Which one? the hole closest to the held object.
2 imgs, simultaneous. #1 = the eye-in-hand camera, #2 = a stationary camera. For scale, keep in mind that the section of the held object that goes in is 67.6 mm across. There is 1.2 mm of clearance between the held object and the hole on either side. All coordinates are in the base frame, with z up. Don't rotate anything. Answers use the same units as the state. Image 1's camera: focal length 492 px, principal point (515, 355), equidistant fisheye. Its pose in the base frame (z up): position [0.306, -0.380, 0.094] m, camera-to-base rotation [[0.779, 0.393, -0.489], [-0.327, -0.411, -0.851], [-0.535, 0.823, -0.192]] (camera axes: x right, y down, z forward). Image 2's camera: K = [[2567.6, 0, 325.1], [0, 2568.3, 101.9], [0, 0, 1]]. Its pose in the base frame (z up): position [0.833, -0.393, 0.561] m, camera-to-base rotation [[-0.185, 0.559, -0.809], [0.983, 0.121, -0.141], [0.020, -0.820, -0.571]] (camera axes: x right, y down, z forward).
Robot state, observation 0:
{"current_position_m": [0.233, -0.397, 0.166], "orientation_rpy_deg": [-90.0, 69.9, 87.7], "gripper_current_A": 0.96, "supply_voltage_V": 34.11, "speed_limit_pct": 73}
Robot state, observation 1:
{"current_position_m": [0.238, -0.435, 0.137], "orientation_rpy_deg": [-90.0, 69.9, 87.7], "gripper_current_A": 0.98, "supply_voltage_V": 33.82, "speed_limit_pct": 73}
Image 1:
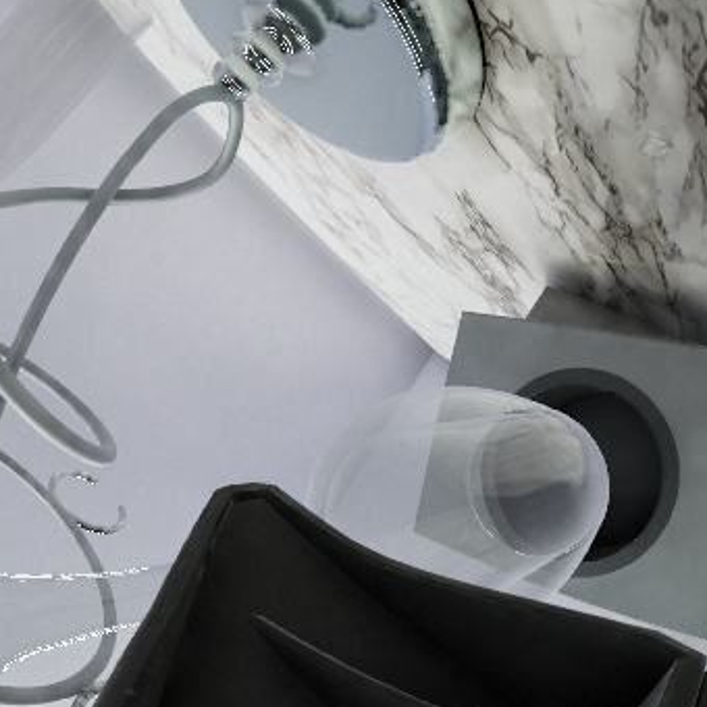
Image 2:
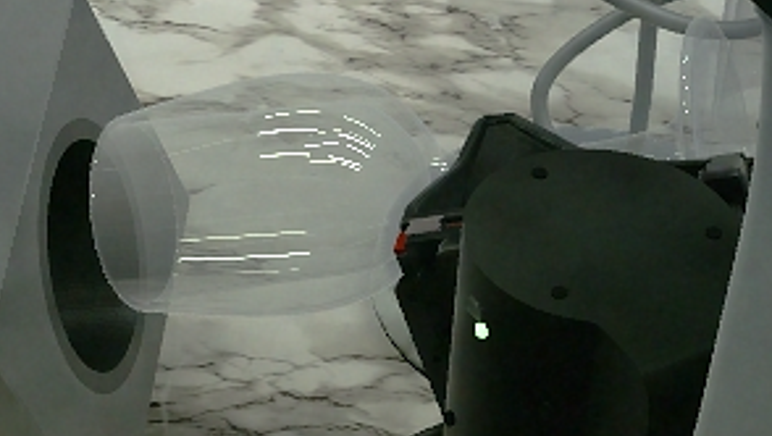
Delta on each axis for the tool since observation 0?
[0.005, -0.038, -0.029]
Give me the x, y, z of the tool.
[0.238, -0.435, 0.137]
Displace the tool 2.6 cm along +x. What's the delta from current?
[0.026, 0.000, 0.000]
